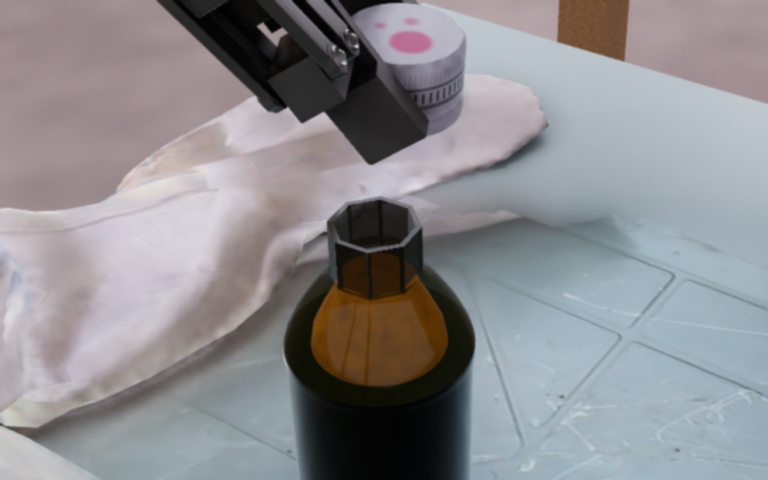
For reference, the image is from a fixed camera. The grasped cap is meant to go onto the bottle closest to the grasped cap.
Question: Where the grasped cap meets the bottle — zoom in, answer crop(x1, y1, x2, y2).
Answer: crop(220, 0, 560, 340)
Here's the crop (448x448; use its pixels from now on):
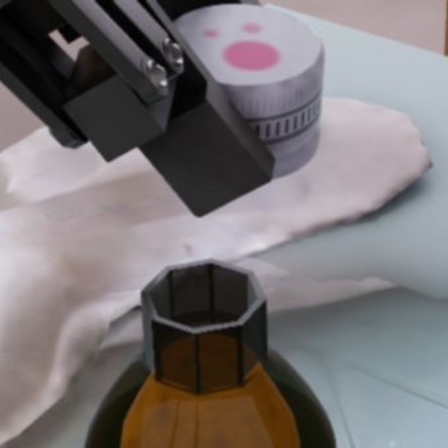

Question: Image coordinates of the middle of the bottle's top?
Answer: (202, 295)

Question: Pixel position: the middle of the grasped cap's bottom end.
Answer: (236, 135)

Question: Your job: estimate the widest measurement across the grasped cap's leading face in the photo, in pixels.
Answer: 167 px

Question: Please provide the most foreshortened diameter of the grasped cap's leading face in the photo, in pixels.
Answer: 92 px

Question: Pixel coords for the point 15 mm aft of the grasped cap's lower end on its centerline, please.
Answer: (240, 61)

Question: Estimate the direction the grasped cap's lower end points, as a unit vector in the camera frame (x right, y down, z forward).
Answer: [-0.04, 0.78, 0.63]

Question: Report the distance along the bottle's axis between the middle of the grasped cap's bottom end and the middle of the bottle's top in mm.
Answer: 36.4 mm

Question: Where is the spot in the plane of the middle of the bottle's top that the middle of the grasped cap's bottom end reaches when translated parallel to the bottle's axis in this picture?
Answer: (240, 303)

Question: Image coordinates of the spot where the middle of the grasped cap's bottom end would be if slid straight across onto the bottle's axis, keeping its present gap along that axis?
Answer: (195, 128)

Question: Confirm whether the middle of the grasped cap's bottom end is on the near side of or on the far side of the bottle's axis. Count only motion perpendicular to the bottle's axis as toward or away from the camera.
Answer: near side

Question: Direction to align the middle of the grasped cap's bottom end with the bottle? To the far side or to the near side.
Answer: far side

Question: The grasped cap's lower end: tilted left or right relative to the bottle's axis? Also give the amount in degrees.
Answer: left, 4°

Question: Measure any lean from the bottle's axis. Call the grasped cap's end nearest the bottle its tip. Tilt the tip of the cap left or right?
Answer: Right

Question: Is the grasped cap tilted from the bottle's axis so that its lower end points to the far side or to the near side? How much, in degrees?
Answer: far side, 2°

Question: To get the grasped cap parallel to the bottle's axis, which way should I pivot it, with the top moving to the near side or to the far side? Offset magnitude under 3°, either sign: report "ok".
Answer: ok
